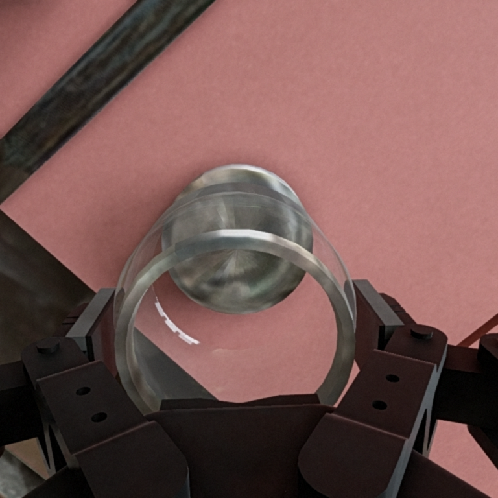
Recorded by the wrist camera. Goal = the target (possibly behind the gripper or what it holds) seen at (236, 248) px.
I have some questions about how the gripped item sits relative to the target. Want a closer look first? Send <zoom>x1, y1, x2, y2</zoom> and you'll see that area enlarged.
<zoom>120, 180, 360, 420</zoom>
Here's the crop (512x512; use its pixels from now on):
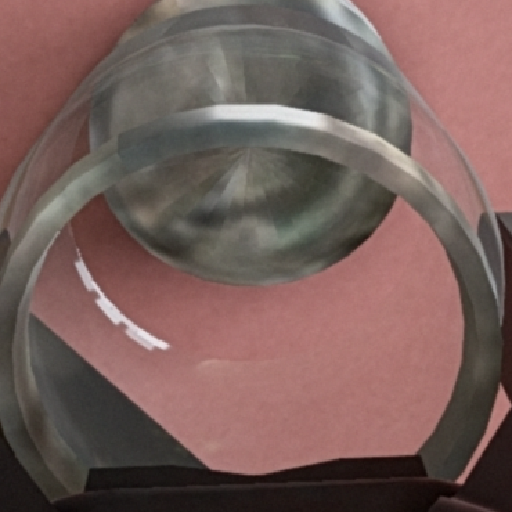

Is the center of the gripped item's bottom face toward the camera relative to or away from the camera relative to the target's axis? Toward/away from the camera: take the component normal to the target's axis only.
away

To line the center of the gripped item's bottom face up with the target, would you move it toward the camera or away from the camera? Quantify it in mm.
toward, 5.0 mm

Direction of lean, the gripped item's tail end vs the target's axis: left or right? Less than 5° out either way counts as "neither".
neither

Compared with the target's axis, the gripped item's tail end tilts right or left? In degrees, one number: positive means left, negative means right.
-1

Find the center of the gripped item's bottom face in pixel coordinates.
[247, 201]

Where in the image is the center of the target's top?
[249, 145]

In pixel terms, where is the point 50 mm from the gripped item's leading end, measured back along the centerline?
[247, 321]

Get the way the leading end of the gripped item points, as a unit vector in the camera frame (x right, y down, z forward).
[-0.03, -0.28, 0.96]

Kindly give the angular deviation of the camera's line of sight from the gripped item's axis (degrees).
20°

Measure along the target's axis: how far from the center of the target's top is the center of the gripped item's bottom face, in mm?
21.0 mm

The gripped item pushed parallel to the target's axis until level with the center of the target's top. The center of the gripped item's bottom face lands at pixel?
[249, 167]
